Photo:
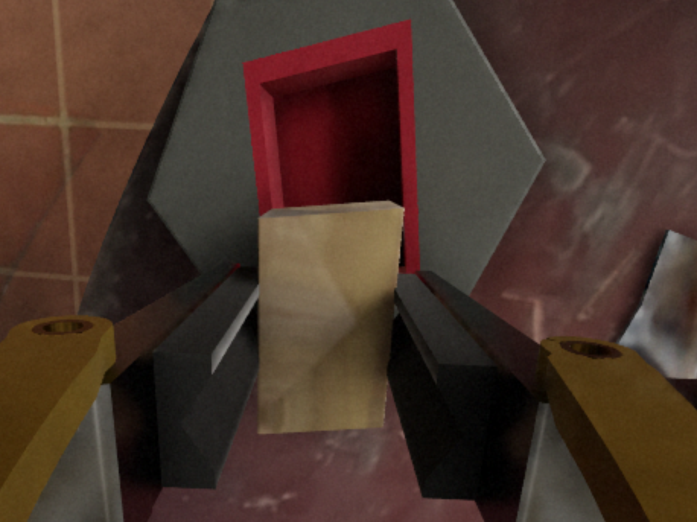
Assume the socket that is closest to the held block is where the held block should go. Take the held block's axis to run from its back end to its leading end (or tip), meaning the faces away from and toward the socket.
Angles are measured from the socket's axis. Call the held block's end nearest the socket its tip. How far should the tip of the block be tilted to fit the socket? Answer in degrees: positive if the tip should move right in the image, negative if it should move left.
+6.3°

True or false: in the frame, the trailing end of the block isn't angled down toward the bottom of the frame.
False

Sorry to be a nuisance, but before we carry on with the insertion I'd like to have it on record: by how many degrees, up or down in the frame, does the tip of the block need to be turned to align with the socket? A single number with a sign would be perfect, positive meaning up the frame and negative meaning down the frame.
-4.3°

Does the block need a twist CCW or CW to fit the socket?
It needs a 7.7° twist CCW.

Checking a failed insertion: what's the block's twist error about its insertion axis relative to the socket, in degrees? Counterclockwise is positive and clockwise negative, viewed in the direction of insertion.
-7.7°

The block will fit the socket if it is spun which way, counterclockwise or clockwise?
counterclockwise

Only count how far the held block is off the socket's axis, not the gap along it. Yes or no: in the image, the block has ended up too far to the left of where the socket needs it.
Yes

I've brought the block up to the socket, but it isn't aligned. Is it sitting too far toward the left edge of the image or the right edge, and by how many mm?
The left edge, 1.6 mm

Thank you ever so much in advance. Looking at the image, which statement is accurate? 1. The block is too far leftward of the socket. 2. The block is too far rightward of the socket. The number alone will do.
1

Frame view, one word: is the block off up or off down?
down

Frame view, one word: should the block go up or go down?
up

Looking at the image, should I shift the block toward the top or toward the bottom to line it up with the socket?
Shift it toward the top of the image.
